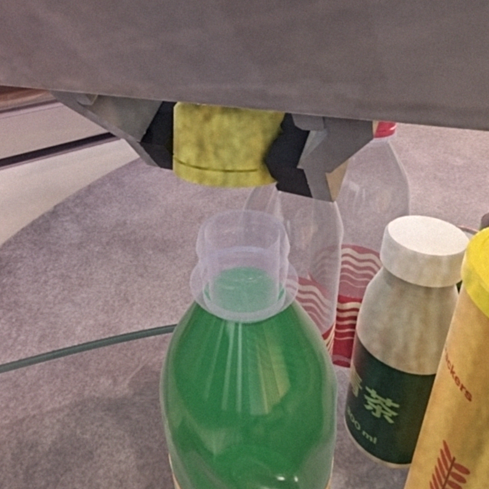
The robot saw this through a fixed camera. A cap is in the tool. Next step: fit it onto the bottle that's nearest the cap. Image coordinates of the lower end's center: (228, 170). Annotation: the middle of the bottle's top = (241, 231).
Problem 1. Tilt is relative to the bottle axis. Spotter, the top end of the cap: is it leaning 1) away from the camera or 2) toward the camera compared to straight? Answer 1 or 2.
1

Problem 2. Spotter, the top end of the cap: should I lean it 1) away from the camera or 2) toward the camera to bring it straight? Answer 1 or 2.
2

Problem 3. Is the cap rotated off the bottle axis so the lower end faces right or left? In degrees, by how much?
5° left

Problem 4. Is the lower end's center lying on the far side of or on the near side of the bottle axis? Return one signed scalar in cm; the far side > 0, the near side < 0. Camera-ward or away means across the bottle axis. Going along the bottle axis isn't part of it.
0.51

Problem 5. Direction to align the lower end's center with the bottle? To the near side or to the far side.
near side

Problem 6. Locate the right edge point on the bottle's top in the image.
(286, 229)

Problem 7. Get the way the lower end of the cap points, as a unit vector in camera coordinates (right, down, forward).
[-0.02, 0.95, 0.32]

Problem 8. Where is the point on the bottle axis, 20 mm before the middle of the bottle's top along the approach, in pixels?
(239, 167)

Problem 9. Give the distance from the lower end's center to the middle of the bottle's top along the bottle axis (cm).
1.72

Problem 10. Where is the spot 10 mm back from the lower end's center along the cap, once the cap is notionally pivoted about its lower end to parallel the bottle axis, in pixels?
(226, 136)

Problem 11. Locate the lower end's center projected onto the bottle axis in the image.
(239, 177)

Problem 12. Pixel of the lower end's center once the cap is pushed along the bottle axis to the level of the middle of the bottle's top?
(230, 222)
